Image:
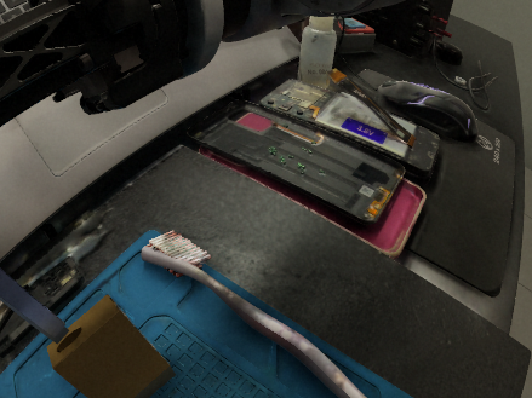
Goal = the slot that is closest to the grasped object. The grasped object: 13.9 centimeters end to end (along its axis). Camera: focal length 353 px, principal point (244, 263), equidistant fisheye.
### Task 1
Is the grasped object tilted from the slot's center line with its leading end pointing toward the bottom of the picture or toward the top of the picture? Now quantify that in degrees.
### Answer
5.8 deg up
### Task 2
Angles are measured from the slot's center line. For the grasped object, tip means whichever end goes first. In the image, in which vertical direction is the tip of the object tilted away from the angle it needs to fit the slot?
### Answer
Up
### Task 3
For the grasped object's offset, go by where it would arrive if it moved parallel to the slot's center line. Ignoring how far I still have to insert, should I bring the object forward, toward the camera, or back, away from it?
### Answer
I should bring it forward.
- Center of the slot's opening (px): (69, 339)
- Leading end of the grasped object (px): (63, 336)
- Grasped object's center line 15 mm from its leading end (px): (36, 315)
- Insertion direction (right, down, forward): [0.38, 0.72, 0.58]
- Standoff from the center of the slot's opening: 1.5 mm
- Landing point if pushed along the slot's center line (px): (65, 339)
